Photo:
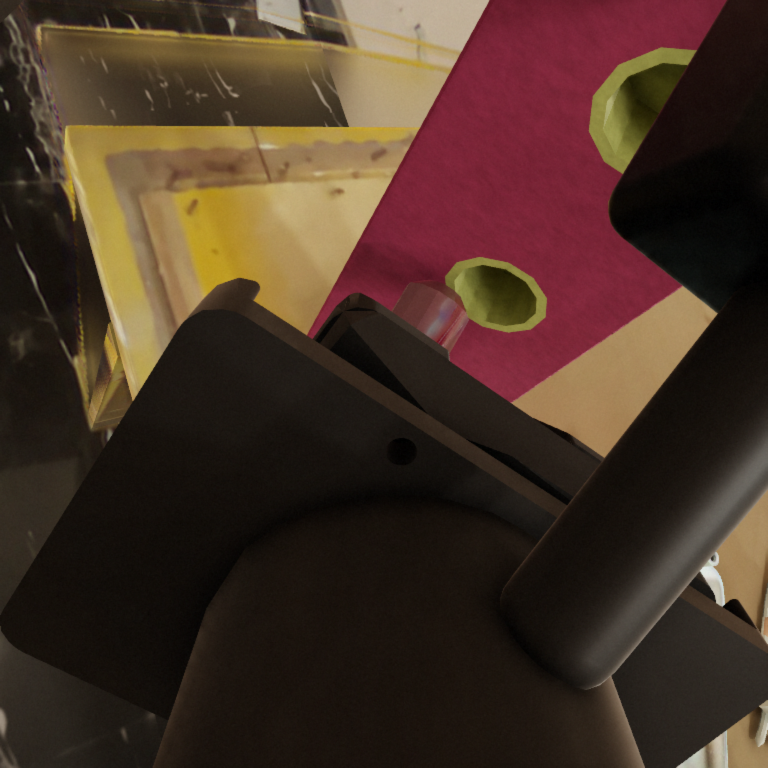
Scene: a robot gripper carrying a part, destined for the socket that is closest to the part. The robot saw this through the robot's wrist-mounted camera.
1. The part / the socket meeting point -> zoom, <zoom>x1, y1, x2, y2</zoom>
<zoom>250, 90, 570, 410</zoom>
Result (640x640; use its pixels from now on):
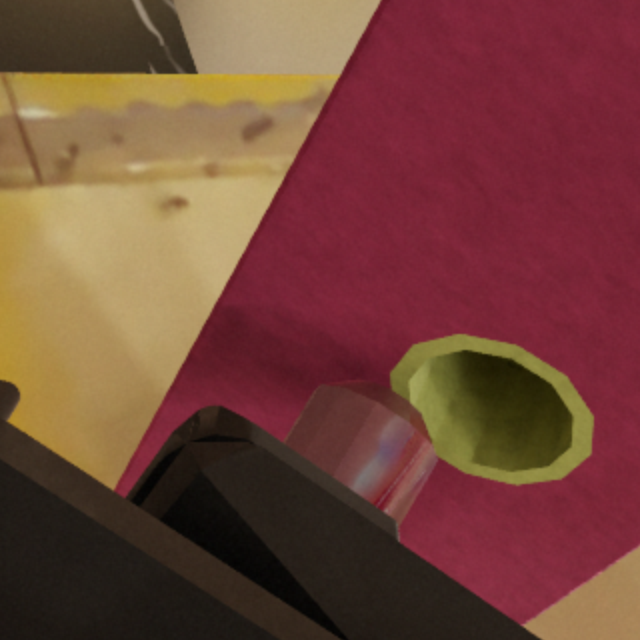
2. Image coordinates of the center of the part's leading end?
(389, 403)
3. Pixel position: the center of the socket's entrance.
(489, 413)
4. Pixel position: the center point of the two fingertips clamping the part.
(290, 572)
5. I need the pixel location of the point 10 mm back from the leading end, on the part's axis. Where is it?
(354, 460)
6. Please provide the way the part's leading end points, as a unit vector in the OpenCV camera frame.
[0.51, -0.85, 0.15]
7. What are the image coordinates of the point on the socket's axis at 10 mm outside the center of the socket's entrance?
(467, 463)
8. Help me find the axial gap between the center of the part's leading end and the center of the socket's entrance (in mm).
7.4 mm
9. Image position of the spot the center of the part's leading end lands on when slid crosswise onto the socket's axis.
(473, 450)
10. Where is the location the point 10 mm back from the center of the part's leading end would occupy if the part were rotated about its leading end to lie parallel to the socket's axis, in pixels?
(364, 453)
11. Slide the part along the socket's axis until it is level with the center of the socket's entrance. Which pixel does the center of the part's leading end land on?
(406, 367)
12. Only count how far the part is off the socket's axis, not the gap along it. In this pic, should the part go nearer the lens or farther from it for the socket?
Farther
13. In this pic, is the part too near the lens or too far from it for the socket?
Too near
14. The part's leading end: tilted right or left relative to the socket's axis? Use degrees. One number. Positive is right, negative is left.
6
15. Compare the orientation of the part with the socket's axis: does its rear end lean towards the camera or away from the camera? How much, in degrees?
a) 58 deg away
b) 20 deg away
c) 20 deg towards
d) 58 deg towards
b
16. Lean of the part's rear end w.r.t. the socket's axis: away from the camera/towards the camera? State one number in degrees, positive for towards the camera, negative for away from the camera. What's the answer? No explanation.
-20
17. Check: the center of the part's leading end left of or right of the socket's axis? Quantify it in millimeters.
Left, 14.1 mm
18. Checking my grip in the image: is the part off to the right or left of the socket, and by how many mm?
Left, 14.1 mm
